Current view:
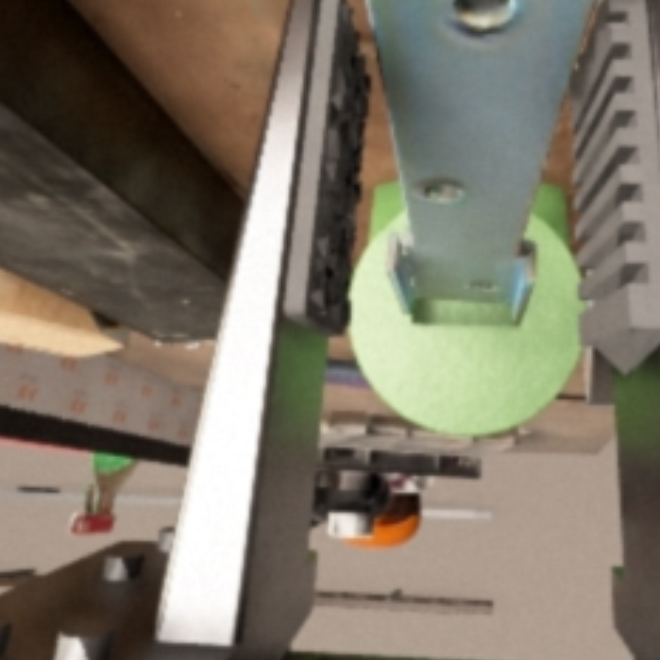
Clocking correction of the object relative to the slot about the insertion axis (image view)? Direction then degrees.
CCW 3 deg
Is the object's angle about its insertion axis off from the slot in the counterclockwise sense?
No.
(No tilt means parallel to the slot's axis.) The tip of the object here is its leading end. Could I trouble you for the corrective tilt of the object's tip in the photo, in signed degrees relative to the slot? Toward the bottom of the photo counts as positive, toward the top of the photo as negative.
-11°
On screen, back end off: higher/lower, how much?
Higher, 11°
